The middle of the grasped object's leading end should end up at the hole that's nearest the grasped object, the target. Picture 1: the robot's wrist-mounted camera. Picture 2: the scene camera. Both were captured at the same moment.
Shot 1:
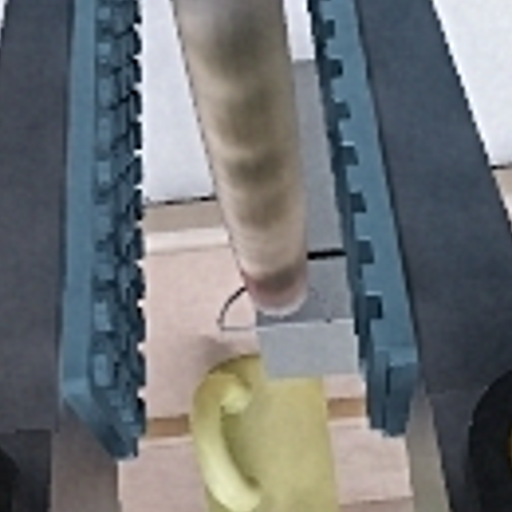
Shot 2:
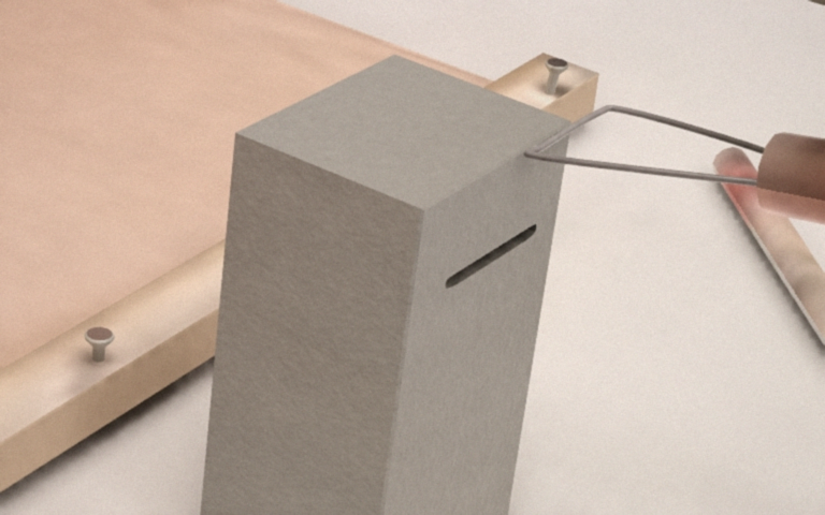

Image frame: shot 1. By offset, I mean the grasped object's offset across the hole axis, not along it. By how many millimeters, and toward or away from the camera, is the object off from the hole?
23.5 mm toward the camera.
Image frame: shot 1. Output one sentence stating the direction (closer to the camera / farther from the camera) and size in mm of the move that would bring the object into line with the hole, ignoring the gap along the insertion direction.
Move it 23.5 mm farther from the camera.
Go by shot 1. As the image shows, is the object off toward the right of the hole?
No
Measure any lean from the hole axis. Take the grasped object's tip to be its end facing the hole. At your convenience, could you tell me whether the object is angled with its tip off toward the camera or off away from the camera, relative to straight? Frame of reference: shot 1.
Away
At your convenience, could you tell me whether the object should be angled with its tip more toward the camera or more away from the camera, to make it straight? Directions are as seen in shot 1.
Toward
